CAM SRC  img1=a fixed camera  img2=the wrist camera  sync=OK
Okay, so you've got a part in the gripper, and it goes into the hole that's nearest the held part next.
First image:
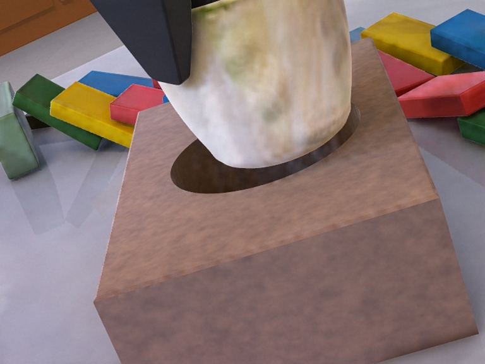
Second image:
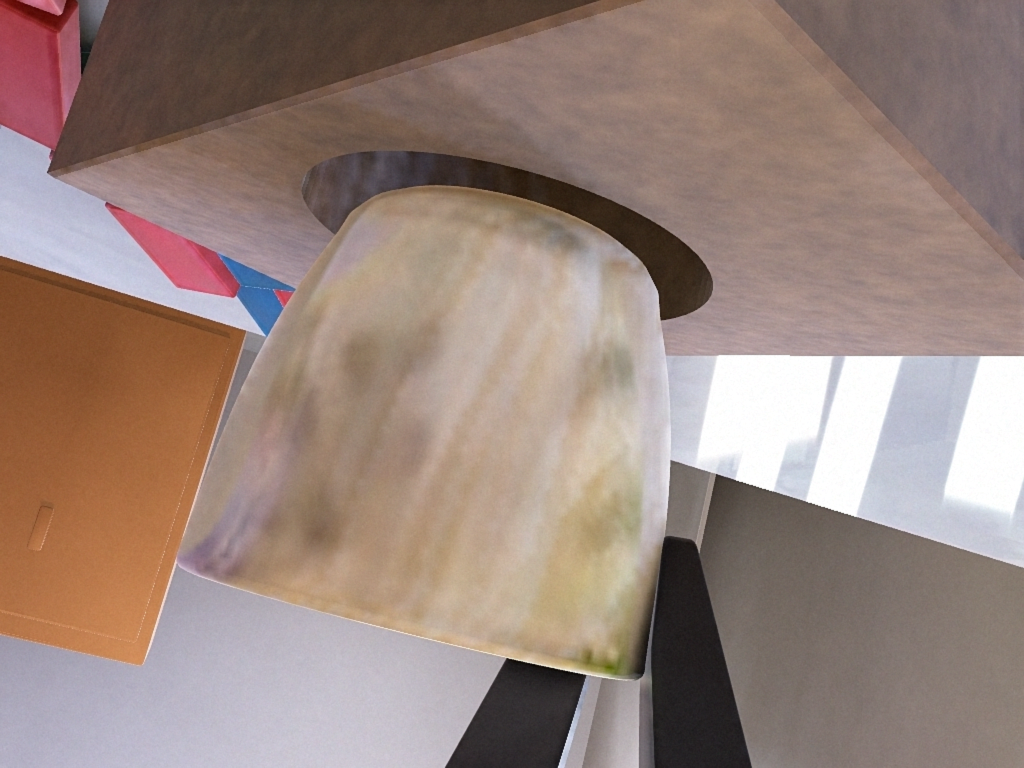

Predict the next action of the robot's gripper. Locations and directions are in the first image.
Move the part 6.0 mm left and 8.6 mm farther from the camera. Then slide it straight in.
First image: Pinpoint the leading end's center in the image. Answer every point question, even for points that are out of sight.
(285, 140)
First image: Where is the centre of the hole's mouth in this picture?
(264, 142)
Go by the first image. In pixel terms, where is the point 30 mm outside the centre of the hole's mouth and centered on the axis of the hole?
(230, 48)
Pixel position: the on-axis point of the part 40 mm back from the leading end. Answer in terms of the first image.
(237, 9)
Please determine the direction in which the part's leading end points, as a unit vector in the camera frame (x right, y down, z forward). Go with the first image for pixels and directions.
[0.33, 0.86, 0.38]
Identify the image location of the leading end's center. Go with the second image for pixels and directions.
(509, 238)
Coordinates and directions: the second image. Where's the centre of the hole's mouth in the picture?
(505, 249)
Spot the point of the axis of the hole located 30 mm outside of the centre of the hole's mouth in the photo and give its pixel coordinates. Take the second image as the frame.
(451, 456)
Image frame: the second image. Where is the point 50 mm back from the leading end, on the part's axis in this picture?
(410, 620)
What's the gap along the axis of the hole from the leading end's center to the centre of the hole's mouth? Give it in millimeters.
1.9 mm
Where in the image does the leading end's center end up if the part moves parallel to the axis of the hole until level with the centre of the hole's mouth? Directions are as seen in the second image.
(512, 225)
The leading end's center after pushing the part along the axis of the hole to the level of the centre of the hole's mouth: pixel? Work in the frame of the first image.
(287, 145)
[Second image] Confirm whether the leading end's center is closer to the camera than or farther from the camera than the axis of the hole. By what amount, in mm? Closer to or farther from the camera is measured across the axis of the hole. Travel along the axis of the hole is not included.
Closer, 10.5 mm
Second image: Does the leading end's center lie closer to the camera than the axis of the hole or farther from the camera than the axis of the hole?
Closer
